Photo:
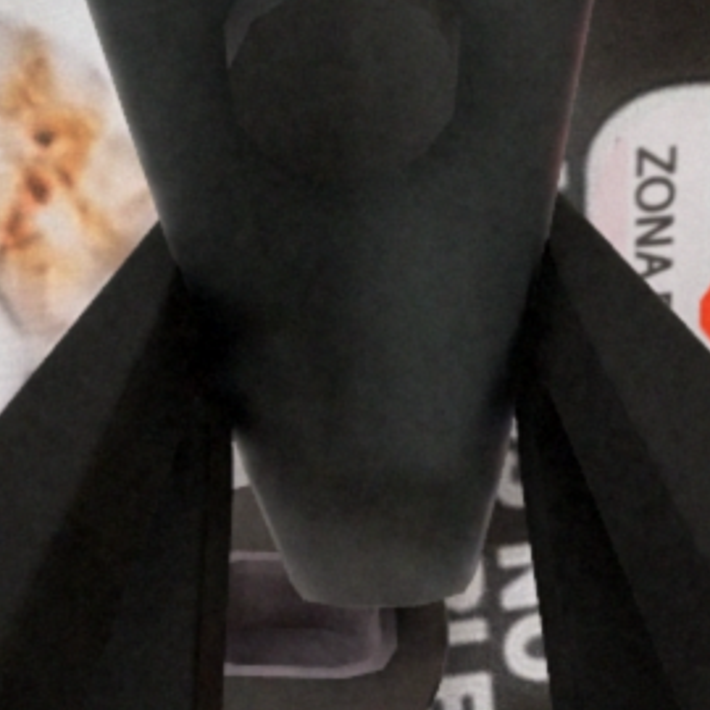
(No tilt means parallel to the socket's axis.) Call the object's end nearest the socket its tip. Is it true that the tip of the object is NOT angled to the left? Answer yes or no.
yes

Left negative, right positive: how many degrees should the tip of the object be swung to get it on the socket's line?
-7°

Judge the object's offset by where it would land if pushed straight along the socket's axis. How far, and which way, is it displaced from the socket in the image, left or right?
12.6 mm right

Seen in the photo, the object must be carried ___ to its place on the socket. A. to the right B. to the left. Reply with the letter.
B

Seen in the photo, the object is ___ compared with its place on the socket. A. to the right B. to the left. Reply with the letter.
A

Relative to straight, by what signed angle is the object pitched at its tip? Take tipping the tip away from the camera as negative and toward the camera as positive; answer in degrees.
-10°

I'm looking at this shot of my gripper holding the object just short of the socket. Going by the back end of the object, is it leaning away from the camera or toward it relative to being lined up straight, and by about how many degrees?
Toward the camera, 10°

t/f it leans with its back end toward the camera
true

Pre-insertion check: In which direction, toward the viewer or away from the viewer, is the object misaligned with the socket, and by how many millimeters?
Away from the viewer, 5.6 mm

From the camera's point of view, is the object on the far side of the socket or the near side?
The far side
